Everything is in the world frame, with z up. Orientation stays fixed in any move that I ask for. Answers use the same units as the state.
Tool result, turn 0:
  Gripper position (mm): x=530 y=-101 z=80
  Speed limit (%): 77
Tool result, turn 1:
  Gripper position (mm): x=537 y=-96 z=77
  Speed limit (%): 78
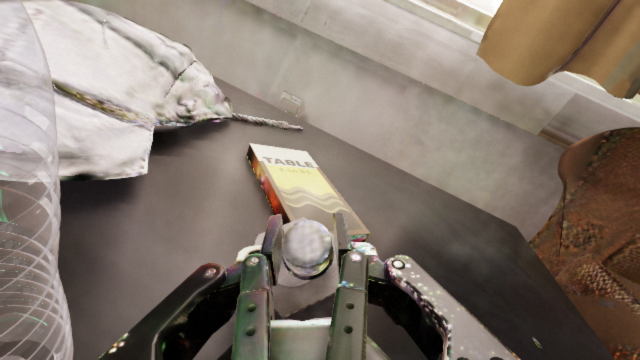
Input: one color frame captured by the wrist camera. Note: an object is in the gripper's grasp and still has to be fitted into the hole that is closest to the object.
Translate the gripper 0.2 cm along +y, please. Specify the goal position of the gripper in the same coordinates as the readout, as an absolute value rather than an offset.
x=537 y=-94 z=77
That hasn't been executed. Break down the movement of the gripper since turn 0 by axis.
x=7 y=5 z=-3
